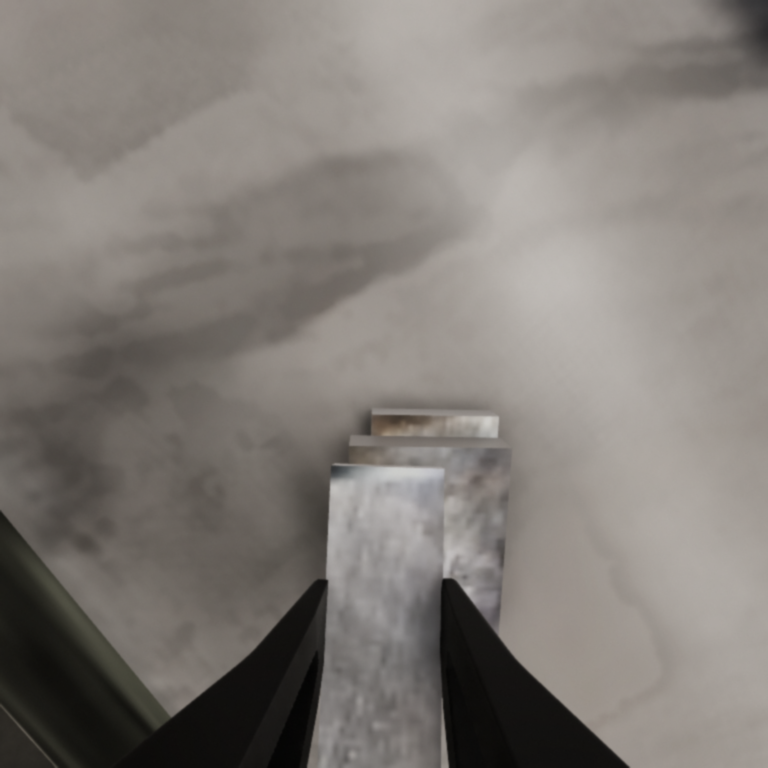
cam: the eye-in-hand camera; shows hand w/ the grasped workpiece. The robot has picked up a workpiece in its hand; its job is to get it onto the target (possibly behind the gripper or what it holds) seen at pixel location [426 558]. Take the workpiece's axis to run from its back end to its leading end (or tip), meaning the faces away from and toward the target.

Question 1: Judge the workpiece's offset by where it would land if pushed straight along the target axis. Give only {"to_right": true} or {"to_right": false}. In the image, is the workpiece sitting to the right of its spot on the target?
{"to_right": false}
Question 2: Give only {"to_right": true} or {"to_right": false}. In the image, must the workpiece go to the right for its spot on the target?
{"to_right": true}
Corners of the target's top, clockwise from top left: [347, 444], [513, 447], [497, 661], [344, 661]
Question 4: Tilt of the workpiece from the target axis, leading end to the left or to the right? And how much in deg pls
Right, 1 degree
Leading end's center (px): [383, 610]
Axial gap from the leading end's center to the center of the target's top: 25.5 mm
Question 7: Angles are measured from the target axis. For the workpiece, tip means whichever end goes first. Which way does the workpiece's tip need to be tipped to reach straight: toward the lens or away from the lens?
Toward the lens, by 16°.
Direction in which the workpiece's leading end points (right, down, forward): [0.02, 0.13, 0.99]
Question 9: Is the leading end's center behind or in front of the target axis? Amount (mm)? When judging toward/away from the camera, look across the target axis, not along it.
In front, 2.9 mm
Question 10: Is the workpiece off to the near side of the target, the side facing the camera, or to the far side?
near
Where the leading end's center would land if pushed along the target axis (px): [380, 556]
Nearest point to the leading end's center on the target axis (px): [439, 612]
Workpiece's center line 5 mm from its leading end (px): [383, 618]
